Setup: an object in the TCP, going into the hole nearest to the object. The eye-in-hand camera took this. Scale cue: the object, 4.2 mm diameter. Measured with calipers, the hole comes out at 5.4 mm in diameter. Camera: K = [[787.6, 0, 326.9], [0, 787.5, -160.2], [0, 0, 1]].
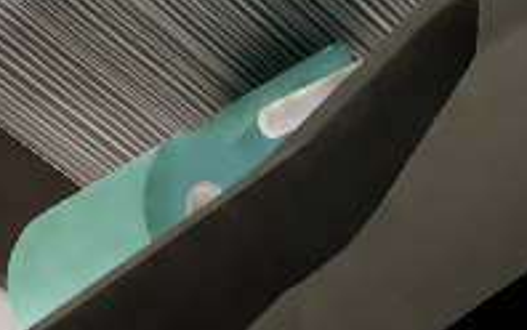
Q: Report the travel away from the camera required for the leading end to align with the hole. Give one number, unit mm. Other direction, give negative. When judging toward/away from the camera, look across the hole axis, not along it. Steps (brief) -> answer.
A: Leading end at [269, 122], hole at [207, 207]
Gap along the axis ≈ 10.2 mm
Pushed straight in, it lands at [222, 147]
Its miss has a component of 36.6 px away from the camera
Scale that way ≈ 5.78 px/mm
Offset = 36.6 / 5.78 = 6.3 mm
So: -6.3
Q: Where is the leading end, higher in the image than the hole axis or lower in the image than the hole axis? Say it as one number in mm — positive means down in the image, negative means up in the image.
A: -6.0
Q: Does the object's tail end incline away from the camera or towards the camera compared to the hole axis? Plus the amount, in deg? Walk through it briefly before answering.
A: If it were straight, the object would be seen about 46° from end-on
It's seen about 35° from end-on
Its tail end leans 46 - 35 = 11° towards the camera, so its leading end points away from the camera
So: 11° towards
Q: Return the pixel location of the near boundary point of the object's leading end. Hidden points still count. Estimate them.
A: [257, 127]
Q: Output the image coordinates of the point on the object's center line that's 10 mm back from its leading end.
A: [312, 102]
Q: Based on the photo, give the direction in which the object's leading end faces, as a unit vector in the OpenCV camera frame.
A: [-0.58, 0.48, 0.65]
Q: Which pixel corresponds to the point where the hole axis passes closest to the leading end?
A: [257, 183]
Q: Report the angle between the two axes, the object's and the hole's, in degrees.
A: 11
